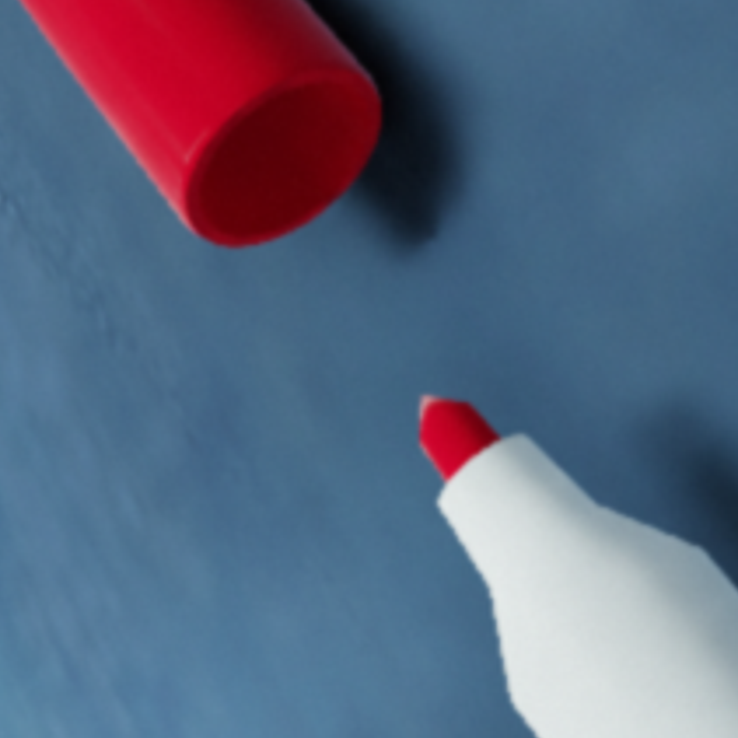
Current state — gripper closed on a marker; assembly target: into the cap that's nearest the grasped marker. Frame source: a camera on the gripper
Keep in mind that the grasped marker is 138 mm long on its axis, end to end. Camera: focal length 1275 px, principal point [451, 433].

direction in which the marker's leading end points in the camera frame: [-0.59, -0.73, 0.35]
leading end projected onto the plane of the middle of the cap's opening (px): [235, 157]
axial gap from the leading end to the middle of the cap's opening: 22.5 mm
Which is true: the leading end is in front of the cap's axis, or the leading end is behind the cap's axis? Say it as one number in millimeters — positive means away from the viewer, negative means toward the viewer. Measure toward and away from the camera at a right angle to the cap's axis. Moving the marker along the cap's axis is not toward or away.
-4.3
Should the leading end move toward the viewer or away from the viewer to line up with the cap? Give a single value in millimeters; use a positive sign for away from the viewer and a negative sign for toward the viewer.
+4.3
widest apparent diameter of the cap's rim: 199 px
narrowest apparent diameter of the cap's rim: 115 px
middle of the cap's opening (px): [286, 162]
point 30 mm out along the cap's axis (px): [538, 475]
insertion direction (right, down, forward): [-0.58, -0.74, 0.35]
